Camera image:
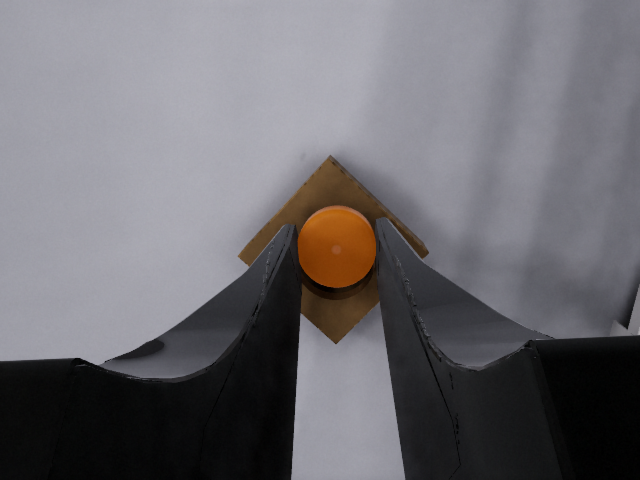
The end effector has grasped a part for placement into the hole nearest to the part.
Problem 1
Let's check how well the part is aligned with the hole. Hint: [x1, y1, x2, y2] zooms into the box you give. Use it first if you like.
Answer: [220, 160, 470, 410]
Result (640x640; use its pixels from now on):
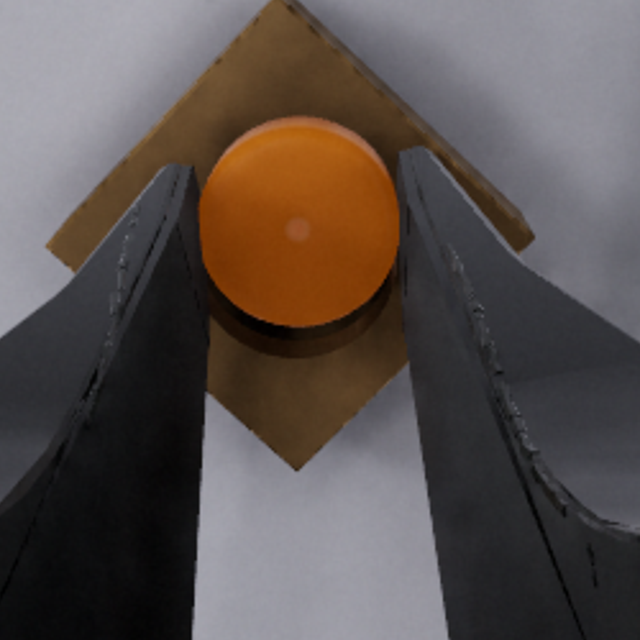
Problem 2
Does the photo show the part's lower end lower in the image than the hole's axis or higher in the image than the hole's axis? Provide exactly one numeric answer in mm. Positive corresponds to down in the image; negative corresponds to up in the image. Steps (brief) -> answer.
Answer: Leading end at (300, 213), hole at (294, 261)
Gap along the axis ≈ 4.7 mm
Pushed straight in, it lands at (301, 203)
Its miss has a component of 57.5 px up in the image
Scale that way ≈ 8.67 px/mm
Offset = 57.5 / 8.67 = 6.6 mm
So: -6.6
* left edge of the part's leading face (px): (203, 211)
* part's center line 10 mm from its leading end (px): (297, 227)
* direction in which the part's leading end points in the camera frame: [0.06, -0.15, 0.99]
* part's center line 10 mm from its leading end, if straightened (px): (298, 234)
